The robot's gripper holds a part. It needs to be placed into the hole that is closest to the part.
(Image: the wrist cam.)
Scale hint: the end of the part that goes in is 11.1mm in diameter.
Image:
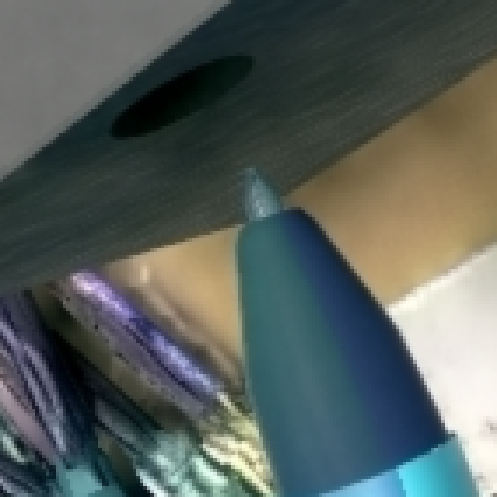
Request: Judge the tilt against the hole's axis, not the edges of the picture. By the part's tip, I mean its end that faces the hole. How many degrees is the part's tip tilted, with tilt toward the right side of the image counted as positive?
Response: 9.5°
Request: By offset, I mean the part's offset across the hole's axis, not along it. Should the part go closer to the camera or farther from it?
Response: Closer
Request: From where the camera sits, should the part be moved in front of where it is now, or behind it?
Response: in front
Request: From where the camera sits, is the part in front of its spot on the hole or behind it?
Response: behind
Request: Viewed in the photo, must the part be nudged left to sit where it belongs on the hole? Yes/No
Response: Yes
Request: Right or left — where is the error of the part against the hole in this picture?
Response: Right
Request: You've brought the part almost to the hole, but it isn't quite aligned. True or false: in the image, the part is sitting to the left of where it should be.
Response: False
